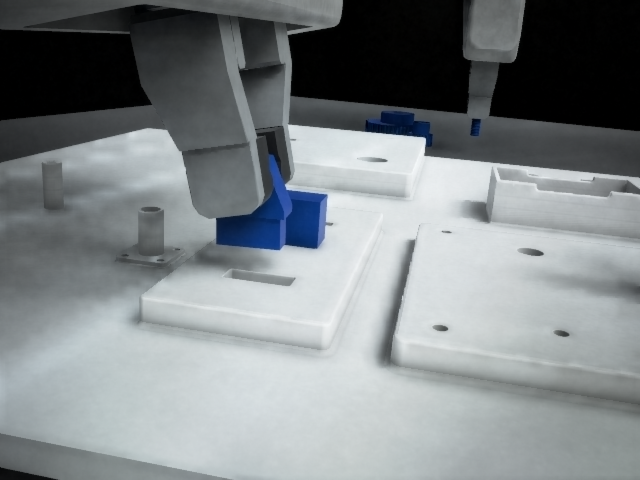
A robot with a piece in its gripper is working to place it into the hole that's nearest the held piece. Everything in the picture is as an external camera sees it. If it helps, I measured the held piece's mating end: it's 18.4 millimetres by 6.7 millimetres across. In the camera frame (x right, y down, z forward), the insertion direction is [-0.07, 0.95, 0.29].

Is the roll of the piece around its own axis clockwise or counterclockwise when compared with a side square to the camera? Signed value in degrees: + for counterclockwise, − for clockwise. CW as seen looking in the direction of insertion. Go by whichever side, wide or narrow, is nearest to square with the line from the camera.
-16.3
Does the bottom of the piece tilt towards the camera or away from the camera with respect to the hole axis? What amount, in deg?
away, 0.4°
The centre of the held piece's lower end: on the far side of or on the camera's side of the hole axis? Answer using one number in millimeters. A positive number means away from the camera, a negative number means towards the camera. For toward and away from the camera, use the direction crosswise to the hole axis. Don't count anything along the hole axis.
5
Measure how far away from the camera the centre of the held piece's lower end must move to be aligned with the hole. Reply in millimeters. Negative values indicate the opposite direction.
-5
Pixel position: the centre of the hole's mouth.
(259, 276)
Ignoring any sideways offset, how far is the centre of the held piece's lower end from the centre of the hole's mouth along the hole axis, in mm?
8 mm
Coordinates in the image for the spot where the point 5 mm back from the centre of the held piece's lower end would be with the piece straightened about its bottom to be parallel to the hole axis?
(251, 226)
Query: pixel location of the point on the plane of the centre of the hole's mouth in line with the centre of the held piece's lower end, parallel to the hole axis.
(250, 271)
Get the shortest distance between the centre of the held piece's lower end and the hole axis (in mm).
5 mm
